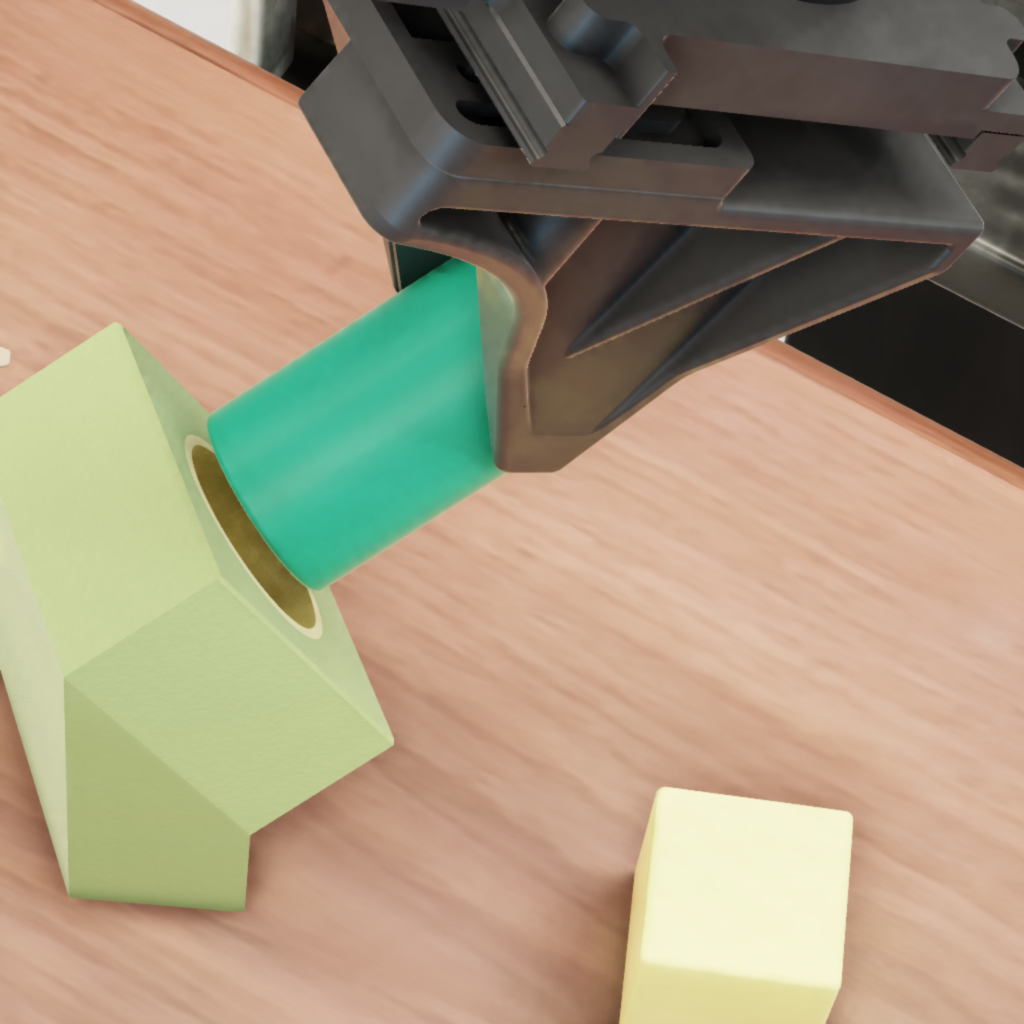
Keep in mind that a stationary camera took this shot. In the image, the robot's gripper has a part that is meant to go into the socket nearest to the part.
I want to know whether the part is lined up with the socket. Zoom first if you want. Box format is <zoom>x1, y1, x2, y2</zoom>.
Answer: <zoom>30, 210, 580, 760</zoom>
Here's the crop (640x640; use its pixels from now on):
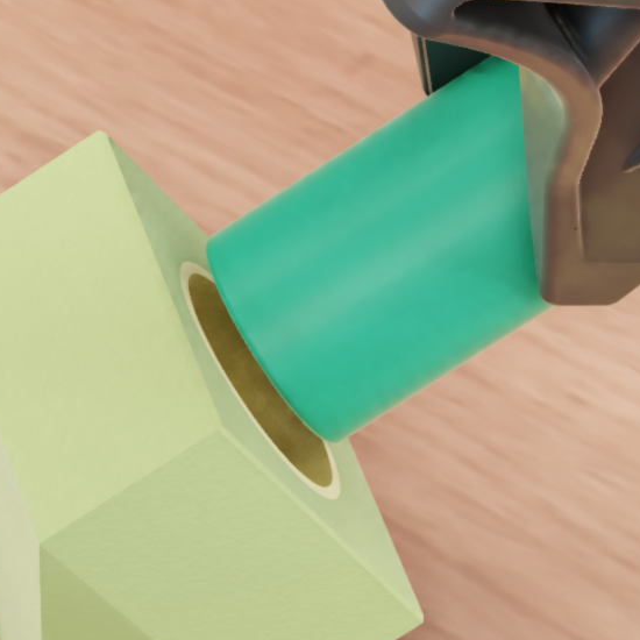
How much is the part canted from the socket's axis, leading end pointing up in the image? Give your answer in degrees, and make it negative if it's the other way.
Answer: 1
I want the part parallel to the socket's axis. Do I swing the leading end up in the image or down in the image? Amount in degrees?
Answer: 1 degree down
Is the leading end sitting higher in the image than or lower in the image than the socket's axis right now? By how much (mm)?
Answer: 3 mm higher
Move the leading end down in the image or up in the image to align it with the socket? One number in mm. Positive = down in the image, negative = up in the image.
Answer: 3
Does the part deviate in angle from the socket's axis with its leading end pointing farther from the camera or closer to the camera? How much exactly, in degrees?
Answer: 1 degree closer
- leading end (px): (269, 342)
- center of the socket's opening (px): (261, 380)
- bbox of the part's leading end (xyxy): [202, 239, 336, 447]
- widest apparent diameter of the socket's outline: 253 px
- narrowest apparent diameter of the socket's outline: 52 px
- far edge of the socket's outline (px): (282, 366)
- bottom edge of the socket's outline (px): (329, 486)
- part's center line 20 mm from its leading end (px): (407, 257)
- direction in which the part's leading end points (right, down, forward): [-0.85, 0.52, 0.12]
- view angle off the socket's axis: 78 degrees
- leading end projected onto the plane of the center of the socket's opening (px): (249, 356)
